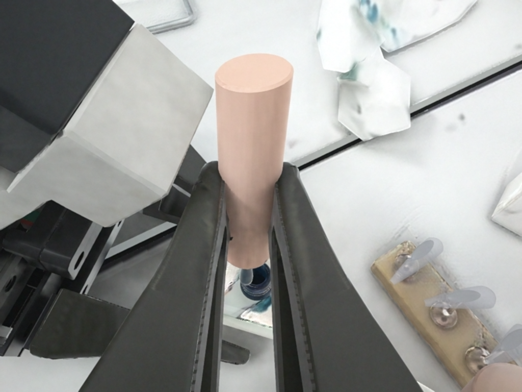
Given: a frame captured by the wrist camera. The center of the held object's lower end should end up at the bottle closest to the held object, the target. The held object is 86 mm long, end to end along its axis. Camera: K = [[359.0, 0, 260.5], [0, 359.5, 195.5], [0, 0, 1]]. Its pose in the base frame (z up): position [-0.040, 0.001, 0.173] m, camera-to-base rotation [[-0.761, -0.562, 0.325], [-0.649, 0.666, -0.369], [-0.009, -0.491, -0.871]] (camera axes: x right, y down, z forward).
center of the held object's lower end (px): (245, 280)
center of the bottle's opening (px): (256, 274)
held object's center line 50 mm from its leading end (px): (249, 195)
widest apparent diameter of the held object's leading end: 12 px
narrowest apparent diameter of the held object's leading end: 11 px
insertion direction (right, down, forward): [0.01, 0.49, 0.87]
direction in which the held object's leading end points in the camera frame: [-0.05, 0.61, 0.79]
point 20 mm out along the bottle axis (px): (255, 255)
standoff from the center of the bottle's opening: 4.7 mm
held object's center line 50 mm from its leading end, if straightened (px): (236, 220)
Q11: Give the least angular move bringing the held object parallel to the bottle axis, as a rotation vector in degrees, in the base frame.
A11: [-8, -3, 0]
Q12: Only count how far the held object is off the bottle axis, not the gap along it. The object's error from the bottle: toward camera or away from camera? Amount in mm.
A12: Toward camera, 3.4 mm.
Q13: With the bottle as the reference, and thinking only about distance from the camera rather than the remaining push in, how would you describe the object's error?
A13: Closer to the camera than the target
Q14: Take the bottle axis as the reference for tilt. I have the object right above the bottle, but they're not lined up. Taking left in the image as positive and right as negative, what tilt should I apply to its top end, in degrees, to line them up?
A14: 4.3°
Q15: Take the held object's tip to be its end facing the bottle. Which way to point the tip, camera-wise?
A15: Away from the camera.
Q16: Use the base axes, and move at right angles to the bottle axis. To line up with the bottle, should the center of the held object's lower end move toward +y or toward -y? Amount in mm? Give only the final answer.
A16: -y, 5.3 mm
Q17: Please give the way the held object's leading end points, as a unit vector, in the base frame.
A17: [-0.05, 0.14, -0.99]
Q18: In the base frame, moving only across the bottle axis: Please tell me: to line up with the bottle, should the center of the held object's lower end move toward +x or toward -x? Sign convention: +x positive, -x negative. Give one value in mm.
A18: -0.3
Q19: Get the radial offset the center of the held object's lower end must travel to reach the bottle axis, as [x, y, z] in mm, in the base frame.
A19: [-0.3, -5.3, 0.0]
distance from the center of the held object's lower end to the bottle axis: 5.3 mm
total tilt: 8.6°
